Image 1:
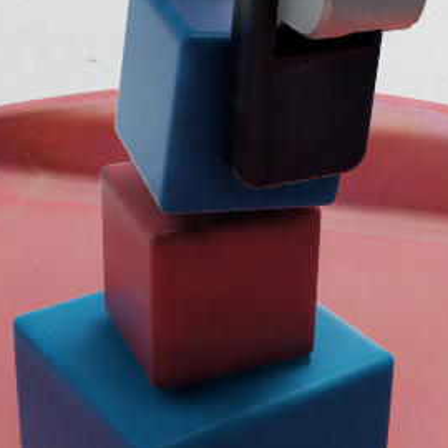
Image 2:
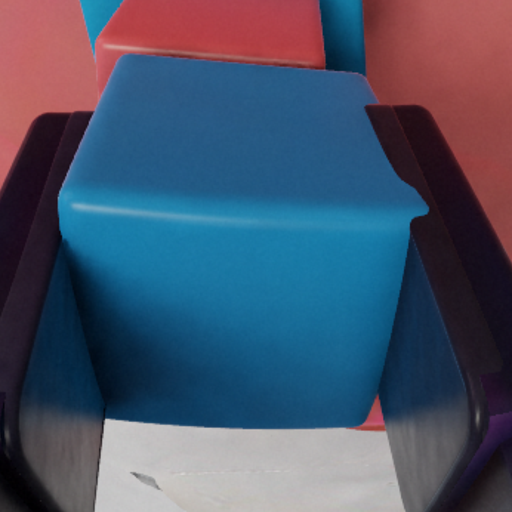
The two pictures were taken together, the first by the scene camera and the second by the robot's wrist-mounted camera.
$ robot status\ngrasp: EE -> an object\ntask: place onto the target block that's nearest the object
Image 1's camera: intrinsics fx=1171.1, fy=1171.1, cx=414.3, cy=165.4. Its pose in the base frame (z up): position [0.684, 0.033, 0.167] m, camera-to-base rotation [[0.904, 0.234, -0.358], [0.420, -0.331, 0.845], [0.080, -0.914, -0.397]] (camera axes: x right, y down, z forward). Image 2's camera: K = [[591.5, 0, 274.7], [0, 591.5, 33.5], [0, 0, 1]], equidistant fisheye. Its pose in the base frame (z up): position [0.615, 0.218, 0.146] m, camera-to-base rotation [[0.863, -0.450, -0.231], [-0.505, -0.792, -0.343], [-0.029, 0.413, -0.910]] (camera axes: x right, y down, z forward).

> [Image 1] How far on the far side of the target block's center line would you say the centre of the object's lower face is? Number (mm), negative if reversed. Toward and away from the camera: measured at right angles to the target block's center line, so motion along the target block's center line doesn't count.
-3.7
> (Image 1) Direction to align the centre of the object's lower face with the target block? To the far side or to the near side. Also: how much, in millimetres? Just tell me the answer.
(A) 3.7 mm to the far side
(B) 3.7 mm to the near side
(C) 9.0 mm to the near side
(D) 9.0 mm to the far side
A
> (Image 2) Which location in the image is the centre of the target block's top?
(204, 147)
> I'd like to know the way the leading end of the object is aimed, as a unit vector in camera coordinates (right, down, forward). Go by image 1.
[-0.21, 0.88, 0.42]
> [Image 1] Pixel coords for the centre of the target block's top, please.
(209, 184)
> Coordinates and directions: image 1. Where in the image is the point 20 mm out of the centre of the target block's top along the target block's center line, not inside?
(210, 72)
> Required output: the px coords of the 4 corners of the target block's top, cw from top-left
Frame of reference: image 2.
(91, 38), (328, 59), (302, 235), (106, 215)
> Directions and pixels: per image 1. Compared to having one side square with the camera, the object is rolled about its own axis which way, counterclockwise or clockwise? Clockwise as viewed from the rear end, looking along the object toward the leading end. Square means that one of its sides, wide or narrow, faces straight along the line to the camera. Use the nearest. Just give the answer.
counterclockwise
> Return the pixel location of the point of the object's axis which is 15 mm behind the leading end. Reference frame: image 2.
(234, 243)
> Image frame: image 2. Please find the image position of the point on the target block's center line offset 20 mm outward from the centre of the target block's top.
(180, 255)
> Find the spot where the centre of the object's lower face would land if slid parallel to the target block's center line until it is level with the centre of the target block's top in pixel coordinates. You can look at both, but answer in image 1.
(221, 193)
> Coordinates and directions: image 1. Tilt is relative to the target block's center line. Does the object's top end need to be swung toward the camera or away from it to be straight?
The top end needs to be swung away from the camera.
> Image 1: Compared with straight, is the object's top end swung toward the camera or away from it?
The top end is swung toward the camera.
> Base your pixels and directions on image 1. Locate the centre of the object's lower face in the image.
(222, 169)
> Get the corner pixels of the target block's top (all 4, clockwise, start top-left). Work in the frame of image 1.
(98, 163), (255, 142), (324, 206), (153, 235)
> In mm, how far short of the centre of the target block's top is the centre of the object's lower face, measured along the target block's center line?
4.5 mm
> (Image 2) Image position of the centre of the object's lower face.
(233, 166)
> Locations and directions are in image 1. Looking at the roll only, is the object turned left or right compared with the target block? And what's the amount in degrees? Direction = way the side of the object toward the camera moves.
left, 2°
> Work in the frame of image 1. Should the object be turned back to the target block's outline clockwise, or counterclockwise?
counterclockwise
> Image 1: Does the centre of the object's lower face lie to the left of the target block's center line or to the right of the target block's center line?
right
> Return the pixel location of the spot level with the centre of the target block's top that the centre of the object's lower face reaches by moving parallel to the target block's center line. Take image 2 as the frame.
(236, 146)
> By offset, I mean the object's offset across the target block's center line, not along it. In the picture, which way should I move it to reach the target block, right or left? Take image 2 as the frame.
left
